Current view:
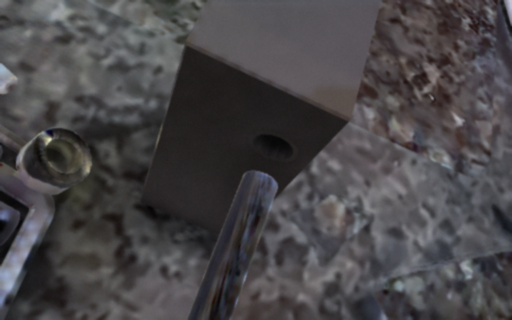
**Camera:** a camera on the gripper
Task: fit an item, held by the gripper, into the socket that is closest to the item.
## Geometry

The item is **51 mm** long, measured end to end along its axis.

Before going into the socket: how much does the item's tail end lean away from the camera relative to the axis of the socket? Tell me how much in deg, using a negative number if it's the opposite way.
6

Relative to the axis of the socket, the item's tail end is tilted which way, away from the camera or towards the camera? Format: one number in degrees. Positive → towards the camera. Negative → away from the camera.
-6

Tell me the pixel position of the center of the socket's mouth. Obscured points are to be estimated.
(272, 147)

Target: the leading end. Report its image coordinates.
(261, 178)

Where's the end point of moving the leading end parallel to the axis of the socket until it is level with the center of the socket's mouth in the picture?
(270, 153)

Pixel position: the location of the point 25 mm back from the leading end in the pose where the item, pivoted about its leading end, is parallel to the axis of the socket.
(219, 300)

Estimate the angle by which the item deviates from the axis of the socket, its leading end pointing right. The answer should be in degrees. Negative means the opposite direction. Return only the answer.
1

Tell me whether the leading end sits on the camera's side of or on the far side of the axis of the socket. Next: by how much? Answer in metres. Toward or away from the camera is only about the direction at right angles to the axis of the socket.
Far side, 0.002 m

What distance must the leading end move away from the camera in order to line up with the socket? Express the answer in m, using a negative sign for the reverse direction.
-0.002

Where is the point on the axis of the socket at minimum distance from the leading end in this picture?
(264, 172)
